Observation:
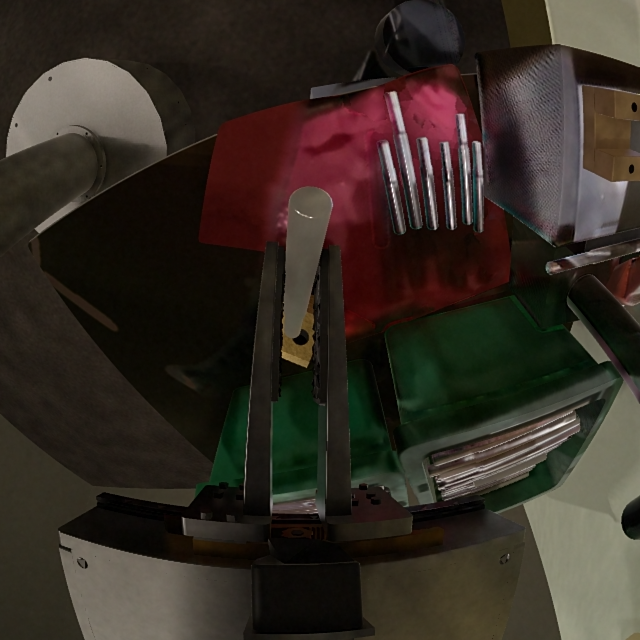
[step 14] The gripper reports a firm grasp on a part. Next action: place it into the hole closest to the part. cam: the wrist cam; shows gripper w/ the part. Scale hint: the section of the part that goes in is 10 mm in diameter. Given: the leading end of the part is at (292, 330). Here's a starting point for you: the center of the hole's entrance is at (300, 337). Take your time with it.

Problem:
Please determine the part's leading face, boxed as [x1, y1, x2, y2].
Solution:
[284, 322, 300, 338]
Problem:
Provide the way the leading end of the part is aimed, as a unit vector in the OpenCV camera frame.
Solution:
[-0.12, 0.30, 0.95]
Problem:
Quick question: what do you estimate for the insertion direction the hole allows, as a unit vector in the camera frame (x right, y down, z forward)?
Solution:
[-0.12, 0.31, 0.95]
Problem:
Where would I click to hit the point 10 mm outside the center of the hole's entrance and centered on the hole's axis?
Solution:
(301, 333)
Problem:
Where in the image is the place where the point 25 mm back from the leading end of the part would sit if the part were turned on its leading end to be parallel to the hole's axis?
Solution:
(293, 317)
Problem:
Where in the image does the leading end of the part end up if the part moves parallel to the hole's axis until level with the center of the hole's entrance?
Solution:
(291, 339)
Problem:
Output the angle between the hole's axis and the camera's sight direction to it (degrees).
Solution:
15
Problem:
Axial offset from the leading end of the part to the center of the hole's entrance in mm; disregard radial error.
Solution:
Hard to tell from this far: about 17 to 40 mm. A closer look would settle it.
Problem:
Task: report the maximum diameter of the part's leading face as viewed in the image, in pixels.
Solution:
16
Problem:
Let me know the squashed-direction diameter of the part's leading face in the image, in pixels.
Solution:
15
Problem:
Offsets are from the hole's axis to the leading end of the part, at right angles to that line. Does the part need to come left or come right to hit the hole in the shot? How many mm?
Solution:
Right, 6.4 mm
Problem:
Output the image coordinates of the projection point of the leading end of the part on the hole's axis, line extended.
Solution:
(302, 327)
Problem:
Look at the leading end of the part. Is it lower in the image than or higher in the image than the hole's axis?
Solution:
Lower
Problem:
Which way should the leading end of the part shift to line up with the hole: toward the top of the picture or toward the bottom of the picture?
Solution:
Up
